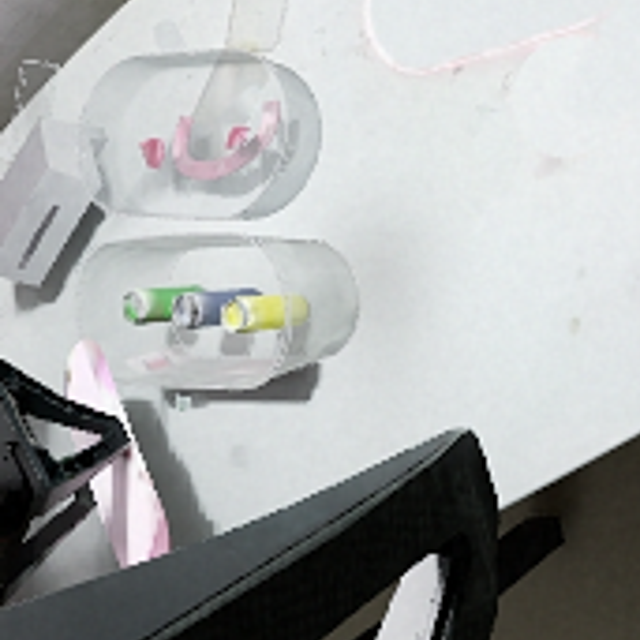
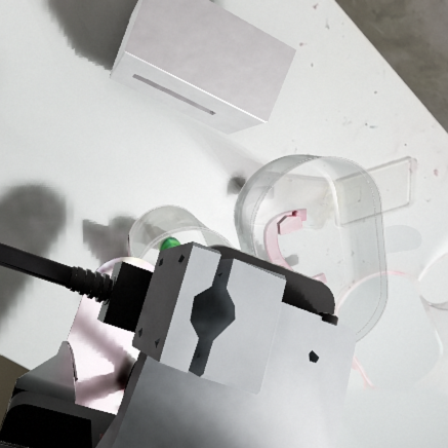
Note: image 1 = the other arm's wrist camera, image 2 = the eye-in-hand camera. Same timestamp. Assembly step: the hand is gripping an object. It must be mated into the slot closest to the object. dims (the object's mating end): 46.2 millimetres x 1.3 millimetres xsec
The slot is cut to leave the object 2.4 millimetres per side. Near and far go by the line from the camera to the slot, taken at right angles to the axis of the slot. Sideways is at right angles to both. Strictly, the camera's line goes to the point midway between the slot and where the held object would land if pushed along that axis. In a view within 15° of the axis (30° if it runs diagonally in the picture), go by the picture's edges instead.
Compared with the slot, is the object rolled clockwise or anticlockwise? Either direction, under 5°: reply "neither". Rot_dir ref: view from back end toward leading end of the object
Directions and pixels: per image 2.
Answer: neither
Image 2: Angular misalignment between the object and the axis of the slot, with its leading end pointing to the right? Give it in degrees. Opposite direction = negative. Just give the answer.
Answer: -1
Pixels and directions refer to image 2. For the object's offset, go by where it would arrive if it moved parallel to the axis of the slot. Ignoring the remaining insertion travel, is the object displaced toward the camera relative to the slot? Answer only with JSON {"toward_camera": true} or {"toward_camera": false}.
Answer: {"toward_camera": true}
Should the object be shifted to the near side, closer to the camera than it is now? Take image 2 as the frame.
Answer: No
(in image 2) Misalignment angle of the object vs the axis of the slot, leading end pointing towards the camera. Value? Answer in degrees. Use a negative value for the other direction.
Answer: -1
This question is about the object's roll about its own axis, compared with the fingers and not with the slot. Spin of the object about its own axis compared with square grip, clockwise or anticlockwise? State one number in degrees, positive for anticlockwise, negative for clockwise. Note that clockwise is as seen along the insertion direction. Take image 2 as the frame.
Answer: -2
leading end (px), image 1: (72,350)
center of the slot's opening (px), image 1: (37,237)
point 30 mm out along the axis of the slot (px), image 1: (47,278)
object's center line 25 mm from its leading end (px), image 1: (85,391)
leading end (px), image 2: (140,258)
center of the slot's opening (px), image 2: (175,95)
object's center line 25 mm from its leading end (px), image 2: (125,300)
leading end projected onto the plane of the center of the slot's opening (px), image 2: (201,101)
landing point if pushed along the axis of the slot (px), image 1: (37,217)
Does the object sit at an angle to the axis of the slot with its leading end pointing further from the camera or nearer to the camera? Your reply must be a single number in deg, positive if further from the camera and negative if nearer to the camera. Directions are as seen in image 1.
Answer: 1
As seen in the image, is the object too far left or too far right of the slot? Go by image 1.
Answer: Too far right
